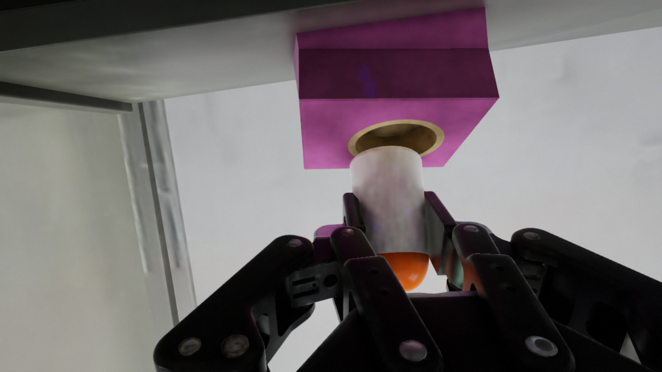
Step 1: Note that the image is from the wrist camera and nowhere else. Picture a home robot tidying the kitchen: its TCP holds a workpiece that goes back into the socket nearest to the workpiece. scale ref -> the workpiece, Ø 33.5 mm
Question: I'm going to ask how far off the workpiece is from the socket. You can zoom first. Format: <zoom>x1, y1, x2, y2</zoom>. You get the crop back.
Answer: <zoom>290, 80, 500, 290</zoom>
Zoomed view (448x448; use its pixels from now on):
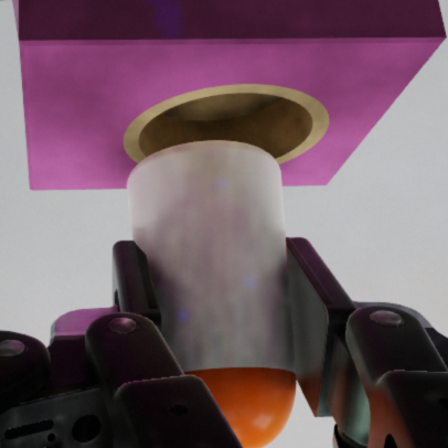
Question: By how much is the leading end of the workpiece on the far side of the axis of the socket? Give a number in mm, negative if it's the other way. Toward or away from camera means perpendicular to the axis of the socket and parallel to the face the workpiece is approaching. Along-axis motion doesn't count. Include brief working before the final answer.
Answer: Leading end at x=201, y=170, socket at x=224, y=136
Gap along the axis ≈ 3.8 mm
Pushed straight in, it lands at x=200, y=154
Its miss has a component of 15.3 px to the far side
Scale that way ≈ 1.98 px/mm
Offset = 15.3 / 1.98 = 7.7 mm
So: 7.7
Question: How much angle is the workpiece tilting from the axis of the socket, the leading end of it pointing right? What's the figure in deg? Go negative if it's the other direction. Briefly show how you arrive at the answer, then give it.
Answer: Leading end at x=201, y=170
50 mm back along its center line: x=223, y=398
If it were straight, that would be at x=223, y=399
The difference has a component of 0.2 px right
At about 5.09 px/mm, that's 0.2 / 5.09 = 0.0 mm
Its tail end leans asin(0.0 / 50) = 0° that way
So: 0
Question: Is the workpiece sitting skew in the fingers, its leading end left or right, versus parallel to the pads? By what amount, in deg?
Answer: 0°
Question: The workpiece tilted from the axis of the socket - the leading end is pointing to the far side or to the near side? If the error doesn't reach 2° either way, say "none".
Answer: none
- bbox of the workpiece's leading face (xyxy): [128, 135, 276, 198]
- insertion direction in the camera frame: [-0.03, -0.94, 0.35]
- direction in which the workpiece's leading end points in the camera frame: [-0.03, -0.93, 0.36]
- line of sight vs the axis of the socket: 64°
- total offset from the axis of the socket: 9.5 mm
